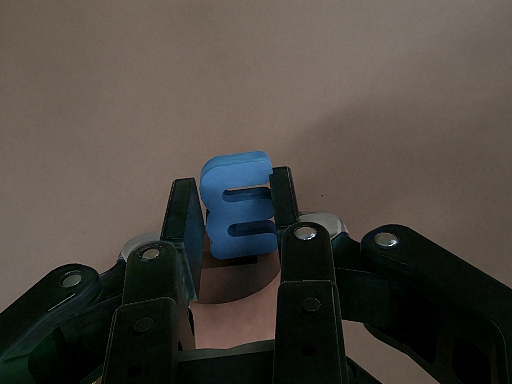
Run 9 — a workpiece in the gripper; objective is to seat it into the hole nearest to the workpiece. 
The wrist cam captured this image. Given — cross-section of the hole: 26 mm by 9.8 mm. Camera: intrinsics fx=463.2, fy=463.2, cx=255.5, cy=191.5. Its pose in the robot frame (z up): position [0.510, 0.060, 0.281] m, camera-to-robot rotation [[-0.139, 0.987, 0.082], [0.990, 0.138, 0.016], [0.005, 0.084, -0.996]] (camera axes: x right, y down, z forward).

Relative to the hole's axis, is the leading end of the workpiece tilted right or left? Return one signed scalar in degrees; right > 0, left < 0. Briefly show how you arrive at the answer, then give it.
Leading end at [245, 250]
30 mm back along its center line: [235, 176]
If it were straight, that would be at [235, 177]
The difference has a component of 0.2 px right
At about 3.08 px/mm, that's 0.2 / 3.08 = 0.1 mm
Its back end leans asin(0.1 / 30) = 0° that way
Answer: 0
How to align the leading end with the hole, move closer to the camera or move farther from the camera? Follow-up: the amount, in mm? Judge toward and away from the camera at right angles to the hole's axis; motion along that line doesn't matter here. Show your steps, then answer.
Leading end at [245, 250], hole at [220, 258]
Gap along the axis ≈ 0.7 mm
Pushed straight in, it lands at [245, 251]
Its miss has a component of 2.6 px farther from the camera
Scale that way ≈ 1.74 px/mm
Offset = 2.6 / 1.74 = 1.5 mm
Answer: 1.5 mm closer
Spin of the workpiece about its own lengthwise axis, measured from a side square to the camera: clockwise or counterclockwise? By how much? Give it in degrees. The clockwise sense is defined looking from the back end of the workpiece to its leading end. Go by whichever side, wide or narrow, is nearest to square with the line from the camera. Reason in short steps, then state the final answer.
Across its leading end, its midline runs from [215, 253] to [275, 246]
Square to the camera, that would run from [215, 254] to [275, 246]
So it's rolled about 1° clockwise
Answer: 1° clockwise
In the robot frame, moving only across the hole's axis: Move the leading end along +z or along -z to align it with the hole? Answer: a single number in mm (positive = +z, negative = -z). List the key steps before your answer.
Move right ≈ -9.1 mm, along [-0.27, 0.96, -0.08]
Move farther from the camera ≈ -1.5 mm, along [-0.40, -0.19, -0.90]
z: -9.1 × -0.08 + -1.5 × -0.9 = 2.1 mm
Answer: 2.1
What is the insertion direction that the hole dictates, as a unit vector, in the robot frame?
[0.87, 0.21, -0.44]
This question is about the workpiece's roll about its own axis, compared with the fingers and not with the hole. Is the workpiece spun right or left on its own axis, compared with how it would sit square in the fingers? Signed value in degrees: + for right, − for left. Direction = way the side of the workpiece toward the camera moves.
1
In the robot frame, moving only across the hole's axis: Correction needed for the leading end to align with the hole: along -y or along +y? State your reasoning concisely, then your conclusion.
Move right ≈ -9.1 mm, along [-0.27, 0.96, -0.08]
Move farther from the camera ≈ -1.5 mm, along [-0.40, -0.19, -0.90]
y: -9.1 × 0.96 + -1.5 × -0.19 = -8.5 mm
Answer: -y
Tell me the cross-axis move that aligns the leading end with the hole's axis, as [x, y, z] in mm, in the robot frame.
[3.1, -8.4, 2.0]
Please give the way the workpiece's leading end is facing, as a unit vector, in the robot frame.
[0.88, 0.21, -0.43]
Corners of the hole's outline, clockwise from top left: [185, 253], [256, 246], [257, 263], [182, 270]
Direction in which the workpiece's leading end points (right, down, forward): [0.09, 0.86, 0.51]
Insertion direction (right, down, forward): [0.09, 0.86, 0.51]
